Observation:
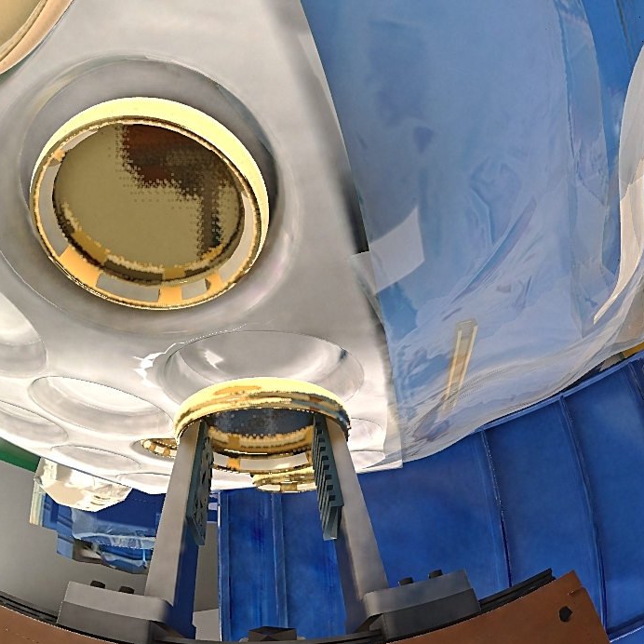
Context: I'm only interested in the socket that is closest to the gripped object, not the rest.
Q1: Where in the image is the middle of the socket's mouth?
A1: [262, 389]
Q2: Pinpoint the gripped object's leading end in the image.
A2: [262, 422]
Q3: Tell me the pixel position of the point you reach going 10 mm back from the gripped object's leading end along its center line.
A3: [263, 445]
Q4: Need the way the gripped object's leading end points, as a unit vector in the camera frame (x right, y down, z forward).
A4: [-0.05, -0.70, 0.71]
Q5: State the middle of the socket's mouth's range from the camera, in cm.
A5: 14.5 cm
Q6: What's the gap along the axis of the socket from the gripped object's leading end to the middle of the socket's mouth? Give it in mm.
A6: 16.2 mm
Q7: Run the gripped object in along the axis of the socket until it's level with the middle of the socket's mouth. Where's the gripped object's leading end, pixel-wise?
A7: [261, 385]
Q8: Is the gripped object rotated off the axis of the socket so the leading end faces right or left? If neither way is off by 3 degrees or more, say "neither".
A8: neither
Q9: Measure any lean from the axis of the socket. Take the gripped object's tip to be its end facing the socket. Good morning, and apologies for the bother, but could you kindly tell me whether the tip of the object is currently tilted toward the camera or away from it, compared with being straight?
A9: Away
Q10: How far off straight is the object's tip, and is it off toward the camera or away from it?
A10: 8°, away from the camera
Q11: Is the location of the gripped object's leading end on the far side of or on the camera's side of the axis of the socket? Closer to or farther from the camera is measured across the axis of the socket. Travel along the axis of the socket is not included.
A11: camera's side
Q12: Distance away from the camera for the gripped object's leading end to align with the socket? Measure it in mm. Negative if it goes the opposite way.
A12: 4.0
